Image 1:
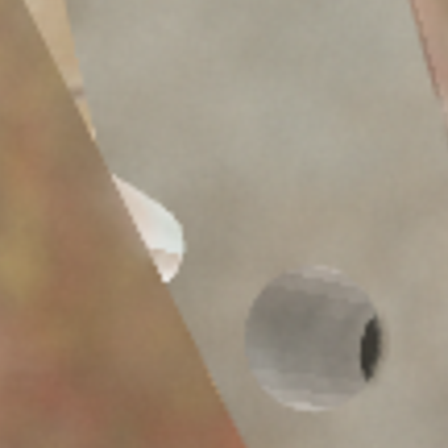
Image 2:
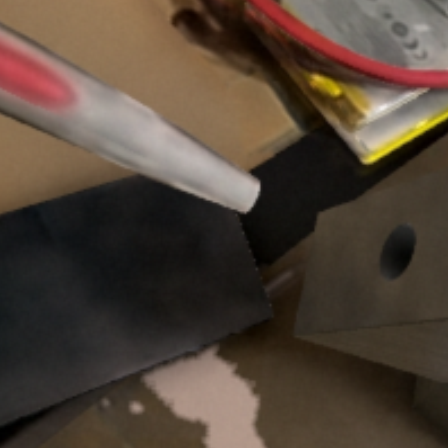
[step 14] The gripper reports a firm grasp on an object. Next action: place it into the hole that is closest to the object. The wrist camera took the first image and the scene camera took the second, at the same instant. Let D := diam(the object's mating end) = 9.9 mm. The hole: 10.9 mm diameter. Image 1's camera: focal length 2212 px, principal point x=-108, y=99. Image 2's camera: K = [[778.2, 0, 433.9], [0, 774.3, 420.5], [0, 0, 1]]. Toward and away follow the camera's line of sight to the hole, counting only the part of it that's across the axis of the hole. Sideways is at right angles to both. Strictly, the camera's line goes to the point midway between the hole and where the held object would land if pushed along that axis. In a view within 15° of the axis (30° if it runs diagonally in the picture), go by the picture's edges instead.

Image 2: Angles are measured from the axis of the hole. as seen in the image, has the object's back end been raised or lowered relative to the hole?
it's been raised.
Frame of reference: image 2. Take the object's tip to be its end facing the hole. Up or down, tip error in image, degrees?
Down 4°
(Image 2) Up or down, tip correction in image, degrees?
Up 4°
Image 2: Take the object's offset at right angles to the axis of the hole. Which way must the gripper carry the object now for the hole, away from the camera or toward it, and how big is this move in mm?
Toward the camera, 4.3 mm.
